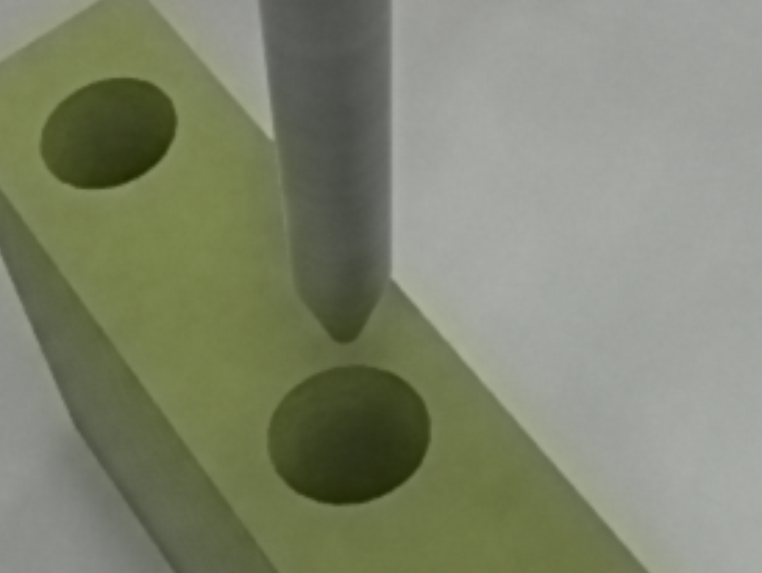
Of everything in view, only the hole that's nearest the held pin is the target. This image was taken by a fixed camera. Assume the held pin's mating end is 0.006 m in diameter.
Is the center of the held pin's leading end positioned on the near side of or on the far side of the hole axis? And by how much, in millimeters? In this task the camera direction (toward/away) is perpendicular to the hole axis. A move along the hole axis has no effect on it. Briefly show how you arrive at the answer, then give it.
Leading end at (345, 331), hole at (348, 434)
Gap along the axis ≈ 1.6 mm
Pushed straight in, it lands at (346, 345)
Its miss has a component of 87.6 px to the far side
Scale that way ≈ 13.15 px/mm
Offset = 87.6 / 13.15 = 6.7 mm
So: Far side, 6.7 mm
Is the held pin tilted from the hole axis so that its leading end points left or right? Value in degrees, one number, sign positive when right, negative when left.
-1
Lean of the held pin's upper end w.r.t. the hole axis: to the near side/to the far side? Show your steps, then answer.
If it were straight, the held pin would be seen about 36° from end-on
It's seen about 31° from end-on
Its upper end leans 36 - 31 = 5° to the near side, so its leading end points to the far side
So: Near side
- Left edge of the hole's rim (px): (267, 445)
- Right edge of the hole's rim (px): (430, 422)
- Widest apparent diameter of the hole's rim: 165 px
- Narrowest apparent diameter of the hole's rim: 138 px
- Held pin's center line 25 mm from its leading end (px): (328, 54)
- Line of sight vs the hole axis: 32°
